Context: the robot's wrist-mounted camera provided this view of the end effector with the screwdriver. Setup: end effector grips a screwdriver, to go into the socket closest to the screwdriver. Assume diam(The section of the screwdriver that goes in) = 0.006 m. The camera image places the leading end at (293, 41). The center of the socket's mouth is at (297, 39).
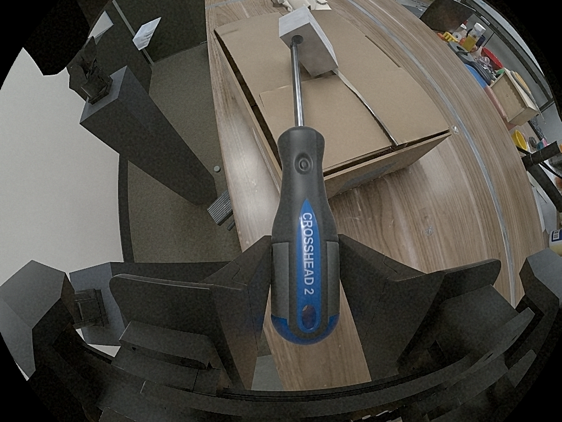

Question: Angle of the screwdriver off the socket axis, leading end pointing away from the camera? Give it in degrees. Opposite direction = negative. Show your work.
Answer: If it were straight, the screwdriver would be seen about 31° from end-on
It's seen about 31° from end-on
Its tail end leans 31 - 31 = 0°
Final answer: 0
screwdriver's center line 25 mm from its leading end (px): (294, 56)
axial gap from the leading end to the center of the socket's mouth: 3.0 mm
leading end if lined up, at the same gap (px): (297, 41)
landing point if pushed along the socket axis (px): (293, 39)
